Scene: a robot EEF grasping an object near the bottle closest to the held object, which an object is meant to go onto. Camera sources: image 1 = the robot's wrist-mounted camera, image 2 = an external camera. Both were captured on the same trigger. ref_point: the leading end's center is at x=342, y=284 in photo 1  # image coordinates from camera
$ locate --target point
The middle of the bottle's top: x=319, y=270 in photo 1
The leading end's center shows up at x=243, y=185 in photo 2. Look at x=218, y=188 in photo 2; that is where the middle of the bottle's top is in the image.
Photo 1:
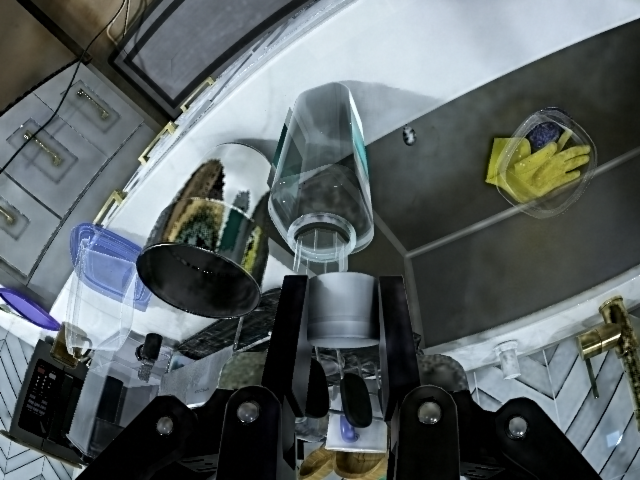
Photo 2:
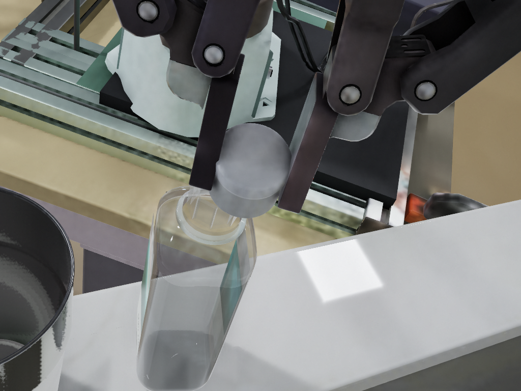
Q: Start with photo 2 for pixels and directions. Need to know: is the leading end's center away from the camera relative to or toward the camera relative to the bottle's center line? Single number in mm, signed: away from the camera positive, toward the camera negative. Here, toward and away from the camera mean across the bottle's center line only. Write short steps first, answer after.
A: Photo 2: leading end at x=243, y=185, bottle at x=218, y=188
Photo 1: leading end at x=342, y=284, bottle at x=319, y=270
Let g be the gap along the axis, d the offset away from photo 2's camera, and s the offset to the right in photo 2
s ≈ 7.4 mm
In photo 2 it looks 2.8 mm out along the axis: 0.68 g + 0.73 d - 0.02 s = 2.8
In photo 1 it looks 3.8 mm out along the axis: 0.81 g - 0.58 d - 0.06 s = 3.8
Solving: g = 4.9 mm, d = -0.5 mm
Answer: -0.5
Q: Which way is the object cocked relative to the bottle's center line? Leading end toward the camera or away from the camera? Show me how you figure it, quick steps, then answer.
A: If it were straight, the object would be seen about 44° from end-on
It's seen about 29° from end-on
Its tail end leans 44 - 29 = 15° toward the camera, so its leading end points away from the camera
Answer: away
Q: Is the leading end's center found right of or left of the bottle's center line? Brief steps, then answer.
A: Leading end at x=243, y=185, bottle at x=218, y=188
Gap along the axis ≈ 4.9 mm
Pushed straight on, it lands at x=240, y=195
Its miss has a component of 22.8 px right
Scale that way ≈ 3.08 px/mm
Offset = 22.8 / 3.08 = 7.4 mm
Answer: right
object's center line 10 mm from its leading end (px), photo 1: x=342, y=315
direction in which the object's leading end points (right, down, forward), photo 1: [0.02, -0.89, 0.45]
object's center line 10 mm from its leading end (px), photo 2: x=249, y=170
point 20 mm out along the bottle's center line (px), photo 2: x=231, y=144
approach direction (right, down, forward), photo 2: [-0.23, 0.65, 0.72]
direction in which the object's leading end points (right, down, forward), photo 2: [-0.19, 0.45, 0.87]
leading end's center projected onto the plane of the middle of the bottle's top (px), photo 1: x=342, y=271
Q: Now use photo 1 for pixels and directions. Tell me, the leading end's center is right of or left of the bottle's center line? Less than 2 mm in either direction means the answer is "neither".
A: right
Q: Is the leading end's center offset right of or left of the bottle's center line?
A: right
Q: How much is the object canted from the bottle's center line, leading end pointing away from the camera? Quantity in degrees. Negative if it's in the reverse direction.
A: -15
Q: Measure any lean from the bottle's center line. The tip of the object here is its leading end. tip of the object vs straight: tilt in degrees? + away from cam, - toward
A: -15°
